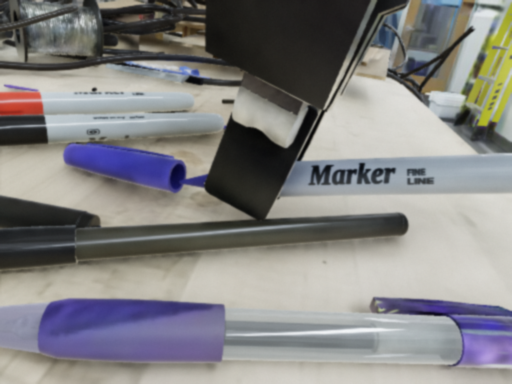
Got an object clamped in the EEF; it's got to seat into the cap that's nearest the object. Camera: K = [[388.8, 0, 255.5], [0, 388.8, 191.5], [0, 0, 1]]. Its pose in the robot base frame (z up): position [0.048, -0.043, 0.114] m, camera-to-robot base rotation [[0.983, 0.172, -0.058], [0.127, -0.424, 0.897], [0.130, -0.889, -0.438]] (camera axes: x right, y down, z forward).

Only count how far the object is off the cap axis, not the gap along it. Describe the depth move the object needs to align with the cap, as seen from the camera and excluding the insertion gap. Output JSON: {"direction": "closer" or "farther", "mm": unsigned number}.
{"direction": "farther", "mm": 1.6}
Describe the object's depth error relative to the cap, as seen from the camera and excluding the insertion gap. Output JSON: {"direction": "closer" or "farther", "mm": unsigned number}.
{"direction": "closer", "mm": 1.6}
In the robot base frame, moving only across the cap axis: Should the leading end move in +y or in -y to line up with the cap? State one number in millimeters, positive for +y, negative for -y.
2.2
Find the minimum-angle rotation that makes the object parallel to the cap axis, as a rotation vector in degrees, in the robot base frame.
[3, 10, -4]
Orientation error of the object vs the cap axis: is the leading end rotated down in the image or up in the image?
down
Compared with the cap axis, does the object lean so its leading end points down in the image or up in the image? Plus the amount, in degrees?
11.8 deg down
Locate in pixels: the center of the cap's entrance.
(177,176)
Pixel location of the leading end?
(179,182)
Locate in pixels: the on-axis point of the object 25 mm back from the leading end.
(247,180)
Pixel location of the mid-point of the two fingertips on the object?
(245,191)
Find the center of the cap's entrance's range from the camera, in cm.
13.9 cm
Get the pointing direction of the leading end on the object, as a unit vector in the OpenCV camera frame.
[-0.94, 0.02, 0.33]
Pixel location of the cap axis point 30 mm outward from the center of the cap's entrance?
(256,192)
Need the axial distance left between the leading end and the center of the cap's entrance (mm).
2.3
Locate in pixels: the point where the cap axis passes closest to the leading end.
(183,177)
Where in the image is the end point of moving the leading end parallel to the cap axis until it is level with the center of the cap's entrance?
(174,181)
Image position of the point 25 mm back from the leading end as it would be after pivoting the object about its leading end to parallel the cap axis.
(246,196)
